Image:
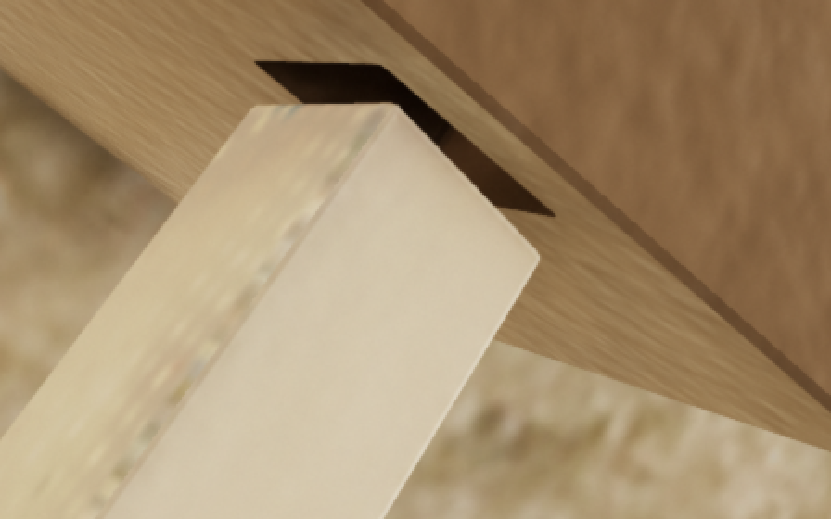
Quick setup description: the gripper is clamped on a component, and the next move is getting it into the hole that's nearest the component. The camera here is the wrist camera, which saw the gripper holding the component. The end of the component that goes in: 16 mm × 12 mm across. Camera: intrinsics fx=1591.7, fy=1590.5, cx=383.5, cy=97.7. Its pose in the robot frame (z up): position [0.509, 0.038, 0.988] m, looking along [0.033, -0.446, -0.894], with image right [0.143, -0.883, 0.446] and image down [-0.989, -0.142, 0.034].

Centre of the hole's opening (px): (396, 134)
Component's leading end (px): (394, 168)
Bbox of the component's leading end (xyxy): [252, 96, 555, 244]
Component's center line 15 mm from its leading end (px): (222, 415)
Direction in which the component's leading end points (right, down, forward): [0.55, -0.77, 0.32]
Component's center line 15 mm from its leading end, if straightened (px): (224, 418)
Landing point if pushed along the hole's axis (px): (421, 128)
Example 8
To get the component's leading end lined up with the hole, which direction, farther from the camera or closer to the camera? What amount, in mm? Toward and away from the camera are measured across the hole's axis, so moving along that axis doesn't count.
Farther, 4 mm
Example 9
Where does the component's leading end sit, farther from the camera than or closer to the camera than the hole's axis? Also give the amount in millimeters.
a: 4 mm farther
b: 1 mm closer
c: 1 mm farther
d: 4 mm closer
d
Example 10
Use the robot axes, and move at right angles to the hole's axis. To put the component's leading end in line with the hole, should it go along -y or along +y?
-y
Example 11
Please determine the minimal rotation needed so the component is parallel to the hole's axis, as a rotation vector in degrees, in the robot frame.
[-2, -3, 2]
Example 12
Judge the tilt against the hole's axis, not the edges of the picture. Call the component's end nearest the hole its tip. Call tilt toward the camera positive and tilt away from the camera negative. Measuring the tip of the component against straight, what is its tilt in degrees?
-4°
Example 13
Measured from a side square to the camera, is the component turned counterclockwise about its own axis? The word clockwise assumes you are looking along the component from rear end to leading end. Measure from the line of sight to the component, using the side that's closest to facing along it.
No
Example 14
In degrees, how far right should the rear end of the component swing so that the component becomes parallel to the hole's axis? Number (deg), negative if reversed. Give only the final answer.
1
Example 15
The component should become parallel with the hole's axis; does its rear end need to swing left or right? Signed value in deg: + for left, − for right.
-1
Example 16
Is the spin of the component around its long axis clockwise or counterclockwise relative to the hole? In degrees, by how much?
0°
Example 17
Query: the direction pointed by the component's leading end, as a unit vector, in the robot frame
[0.85, -0.52, -0.06]
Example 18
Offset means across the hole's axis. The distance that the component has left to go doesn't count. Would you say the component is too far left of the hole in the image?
No
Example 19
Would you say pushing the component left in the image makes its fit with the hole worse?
No
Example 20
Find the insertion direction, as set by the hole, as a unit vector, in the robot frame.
[0.88, -0.48, 0.00]
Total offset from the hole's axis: 4 mm
